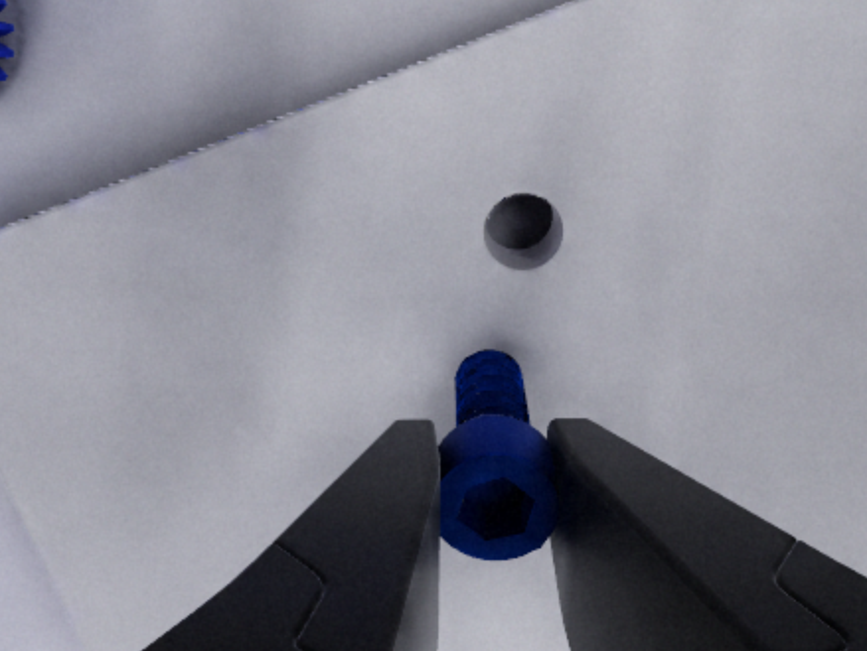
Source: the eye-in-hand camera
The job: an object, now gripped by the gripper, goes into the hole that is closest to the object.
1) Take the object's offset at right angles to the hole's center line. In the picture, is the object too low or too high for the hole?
It's too low in the picture.
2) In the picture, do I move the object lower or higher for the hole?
Move it higher in the picture.
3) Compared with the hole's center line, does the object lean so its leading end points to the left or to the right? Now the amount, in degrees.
1° left
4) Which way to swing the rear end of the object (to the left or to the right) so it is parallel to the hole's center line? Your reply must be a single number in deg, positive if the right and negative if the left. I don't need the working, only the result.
-1
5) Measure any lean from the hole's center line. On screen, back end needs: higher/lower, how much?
Higher, 10°
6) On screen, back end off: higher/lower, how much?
Lower, 10°
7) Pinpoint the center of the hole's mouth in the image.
(523, 232)
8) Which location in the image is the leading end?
(488, 377)
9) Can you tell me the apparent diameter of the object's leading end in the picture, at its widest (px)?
68
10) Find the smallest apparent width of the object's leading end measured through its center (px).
59
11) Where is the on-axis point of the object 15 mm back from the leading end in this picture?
(492, 441)
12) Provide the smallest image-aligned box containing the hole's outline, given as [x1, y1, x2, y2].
[485, 193, 561, 269]
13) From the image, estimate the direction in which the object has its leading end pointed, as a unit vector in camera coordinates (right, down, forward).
[0.07, -0.39, 0.92]
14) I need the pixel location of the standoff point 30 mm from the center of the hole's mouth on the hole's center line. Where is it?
(539, 283)
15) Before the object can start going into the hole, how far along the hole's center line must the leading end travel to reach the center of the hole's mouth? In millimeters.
Can't tell exactly from nearly end-on: about 0 to 12 mm. A look from the side would help.
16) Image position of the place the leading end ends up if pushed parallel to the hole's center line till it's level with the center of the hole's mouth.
(488, 374)
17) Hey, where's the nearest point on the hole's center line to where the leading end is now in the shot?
(523, 233)
